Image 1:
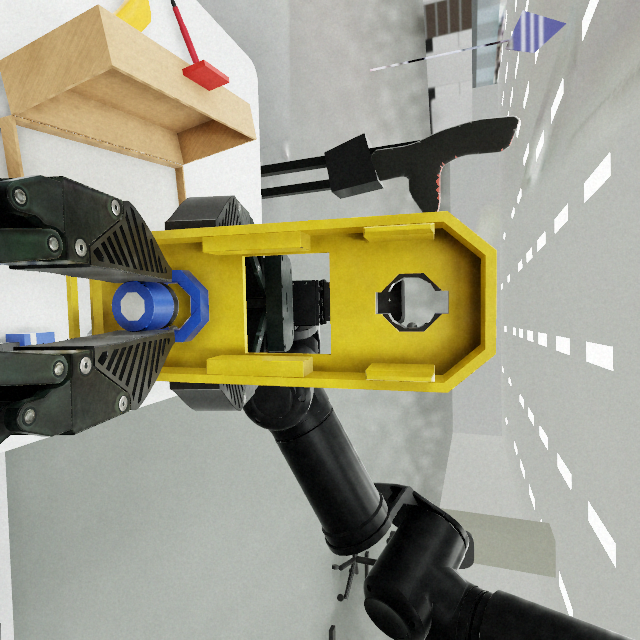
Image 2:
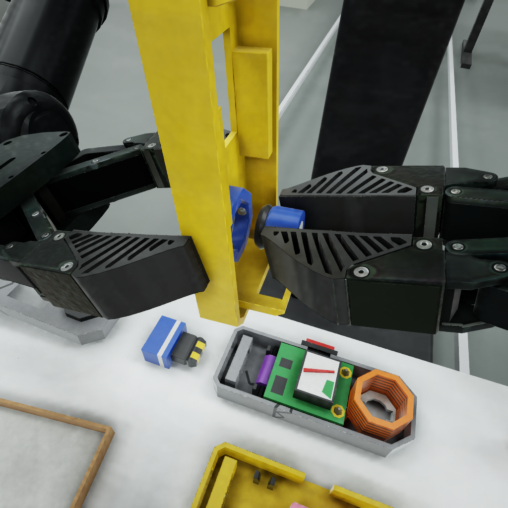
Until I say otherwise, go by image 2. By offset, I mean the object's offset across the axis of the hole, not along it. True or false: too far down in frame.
False

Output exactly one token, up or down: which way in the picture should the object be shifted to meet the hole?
down

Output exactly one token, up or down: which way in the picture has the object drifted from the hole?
up

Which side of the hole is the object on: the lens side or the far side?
the lens side
